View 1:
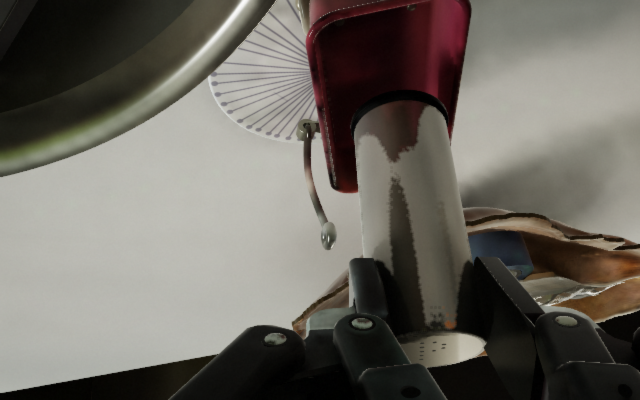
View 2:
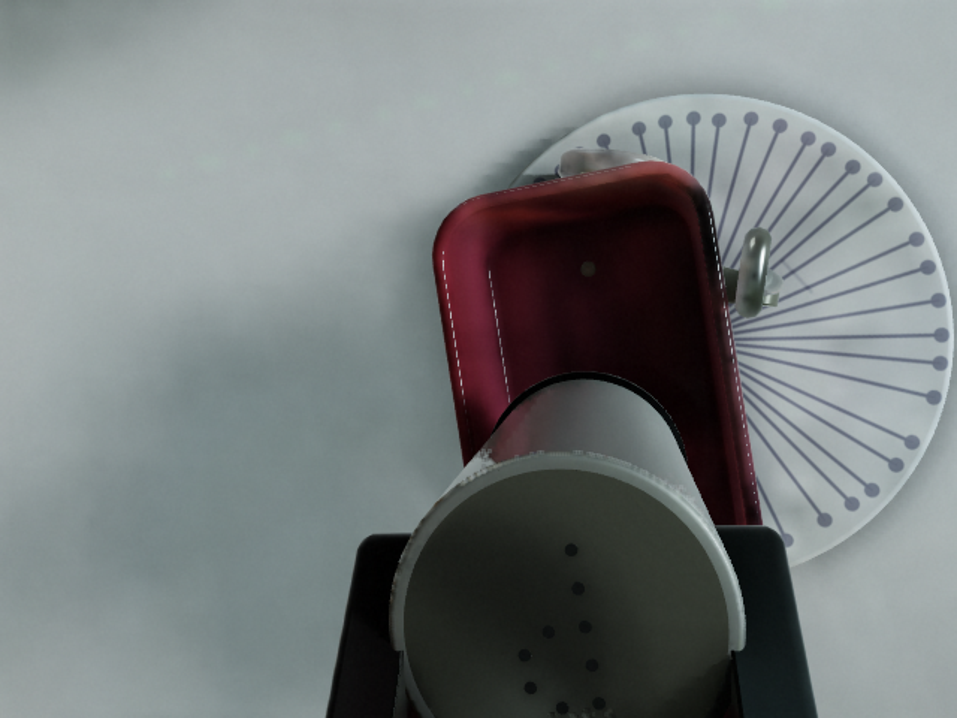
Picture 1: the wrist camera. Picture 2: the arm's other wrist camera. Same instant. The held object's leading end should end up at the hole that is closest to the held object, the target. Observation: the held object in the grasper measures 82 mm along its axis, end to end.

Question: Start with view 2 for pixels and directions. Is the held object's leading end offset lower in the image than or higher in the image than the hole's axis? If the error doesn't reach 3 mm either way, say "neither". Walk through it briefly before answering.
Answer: Leading end at (585, 470), hole at (601, 466)
Gap along the axis ≈ 4.3 mm
Pushed straight in, it lands at (589, 467)
Its miss has a component of 1.7 px toward the bottom of the picture
Scale that way ≈ 5.75 px/mm
Offset = 1.7 / 5.75 = 0.3 mm
Final answer: neither
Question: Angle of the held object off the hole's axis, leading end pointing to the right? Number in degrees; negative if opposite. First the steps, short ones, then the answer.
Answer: Leading end at (585, 470)
50 mm back along its center line: (575, 542)
If it were straight, that would be at (518, 523)
The difference has a component of 55.5 px to the right
At about 8.12 px/mm, that's 55.5 / 8.12 = 6.8 mm
Its tail end leans asin(6.8 / 50) = 8° that way, so its leading end points to the left
Final answer: -8
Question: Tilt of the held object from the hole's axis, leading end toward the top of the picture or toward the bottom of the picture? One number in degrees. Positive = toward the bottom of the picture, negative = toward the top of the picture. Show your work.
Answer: Leading end at (585, 470)
50 mm back along its center line: (575, 542)
If it were straight, that would be at (518, 523)
The difference has a component of 17.1 px toward the bottom of the picture
At about 8.23 px/mm, that's 17.1 / 8.23 = 2.1 mm
Its tail end leans asin(2.1 / 50) = 2° that way, so its leading end points toward the top of the picture
Final answer: -2
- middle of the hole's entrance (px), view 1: (389, 114)
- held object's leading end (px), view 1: (398, 122)
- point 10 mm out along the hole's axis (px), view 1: (396, 136)
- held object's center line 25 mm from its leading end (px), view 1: (406, 180)
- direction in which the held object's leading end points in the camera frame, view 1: [-0.03, -0.84, 0.54]
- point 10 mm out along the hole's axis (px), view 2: (592, 473)
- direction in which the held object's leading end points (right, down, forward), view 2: [0.13, -0.06, 0.99]
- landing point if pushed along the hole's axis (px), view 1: (395, 112)
